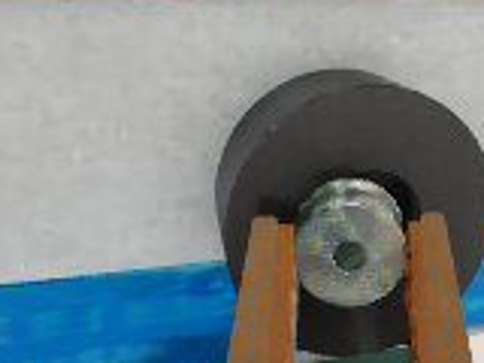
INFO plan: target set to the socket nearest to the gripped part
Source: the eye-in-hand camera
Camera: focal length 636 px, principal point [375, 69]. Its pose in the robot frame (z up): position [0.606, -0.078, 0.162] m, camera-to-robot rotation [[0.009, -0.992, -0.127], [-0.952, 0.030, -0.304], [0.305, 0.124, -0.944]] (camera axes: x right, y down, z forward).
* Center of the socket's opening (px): [369, 224]
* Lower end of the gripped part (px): [349, 226]
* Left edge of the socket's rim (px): [314, 231]
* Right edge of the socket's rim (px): [421, 218]
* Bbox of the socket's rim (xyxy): [315, 170, 421, 278]
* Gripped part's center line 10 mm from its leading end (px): [349, 254]
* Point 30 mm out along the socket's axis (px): [418, 283]
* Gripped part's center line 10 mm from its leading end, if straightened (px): [364, 246]
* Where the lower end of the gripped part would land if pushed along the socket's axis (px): [328, 198]
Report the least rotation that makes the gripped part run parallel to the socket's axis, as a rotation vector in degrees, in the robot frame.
[16, 7, 0]
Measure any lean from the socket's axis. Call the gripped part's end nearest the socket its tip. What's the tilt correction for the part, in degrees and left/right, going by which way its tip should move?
15.5° left
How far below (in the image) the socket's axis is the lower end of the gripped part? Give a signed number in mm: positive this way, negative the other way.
-7.1
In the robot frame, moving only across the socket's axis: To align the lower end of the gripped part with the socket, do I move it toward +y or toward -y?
-y
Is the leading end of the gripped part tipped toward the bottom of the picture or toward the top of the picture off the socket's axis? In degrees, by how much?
7.1° up
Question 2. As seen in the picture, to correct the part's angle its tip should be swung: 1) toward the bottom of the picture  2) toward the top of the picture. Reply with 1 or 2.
1
